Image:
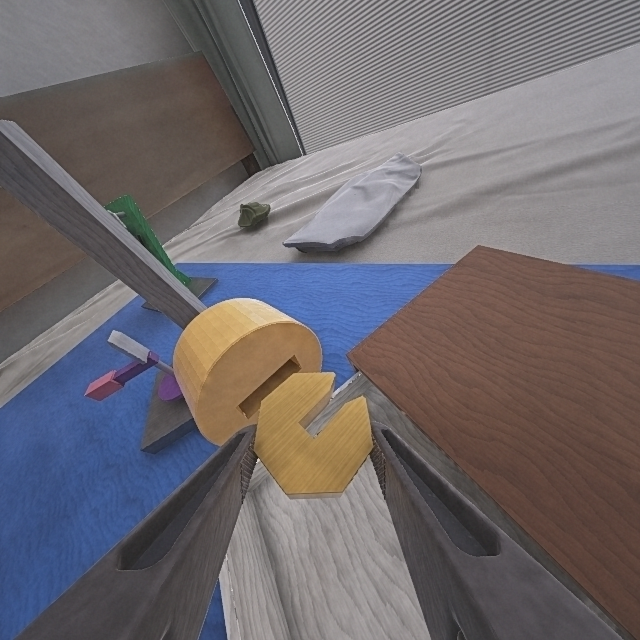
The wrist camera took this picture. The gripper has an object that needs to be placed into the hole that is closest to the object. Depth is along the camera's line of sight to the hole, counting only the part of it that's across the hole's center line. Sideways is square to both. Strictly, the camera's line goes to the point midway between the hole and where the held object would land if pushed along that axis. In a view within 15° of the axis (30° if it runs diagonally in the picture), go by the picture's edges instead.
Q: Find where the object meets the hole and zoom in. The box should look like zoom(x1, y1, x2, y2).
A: zoom(60, 190, 420, 550)
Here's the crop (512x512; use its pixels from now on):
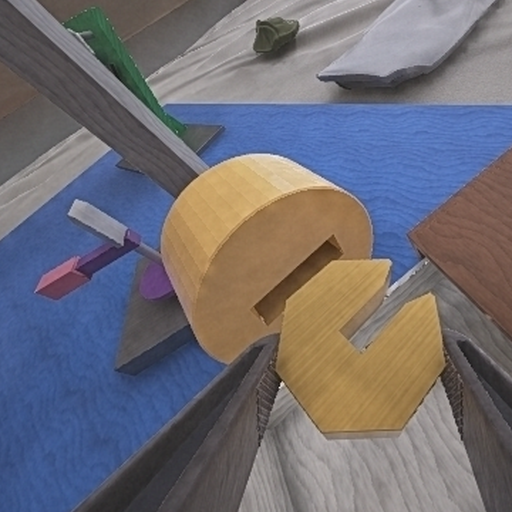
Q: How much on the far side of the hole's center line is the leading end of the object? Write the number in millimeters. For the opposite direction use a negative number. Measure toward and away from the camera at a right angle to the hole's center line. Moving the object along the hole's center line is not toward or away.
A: -25.5
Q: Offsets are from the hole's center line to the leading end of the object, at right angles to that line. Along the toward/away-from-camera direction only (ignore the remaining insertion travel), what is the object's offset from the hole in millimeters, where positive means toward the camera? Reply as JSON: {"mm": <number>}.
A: {"mm": 25.5}
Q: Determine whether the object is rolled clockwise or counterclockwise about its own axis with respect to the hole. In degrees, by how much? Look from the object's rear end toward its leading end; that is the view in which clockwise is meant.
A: 8.0 degrees clockwise
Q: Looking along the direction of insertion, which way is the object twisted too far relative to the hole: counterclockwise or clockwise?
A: clockwise
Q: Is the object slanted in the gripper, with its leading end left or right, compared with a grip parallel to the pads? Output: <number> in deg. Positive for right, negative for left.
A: -45.0
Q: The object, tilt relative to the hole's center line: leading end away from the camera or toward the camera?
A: toward
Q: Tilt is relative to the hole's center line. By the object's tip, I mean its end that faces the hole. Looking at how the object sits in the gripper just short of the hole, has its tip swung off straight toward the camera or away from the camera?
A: Its tip has swung 14.2° toward the camera.
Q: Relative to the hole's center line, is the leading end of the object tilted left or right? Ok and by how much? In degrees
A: 0.1 degrees left
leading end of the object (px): (313, 289)
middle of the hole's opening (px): (301, 278)
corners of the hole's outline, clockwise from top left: (249, 309), (333, 234), (344, 253), (267, 326)
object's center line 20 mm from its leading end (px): (356, 334)
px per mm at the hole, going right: 2.4
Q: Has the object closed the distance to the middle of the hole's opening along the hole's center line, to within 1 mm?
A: no
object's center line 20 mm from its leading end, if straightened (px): (351, 329)
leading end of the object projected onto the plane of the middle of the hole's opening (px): (271, 247)
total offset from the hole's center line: 25.5 mm
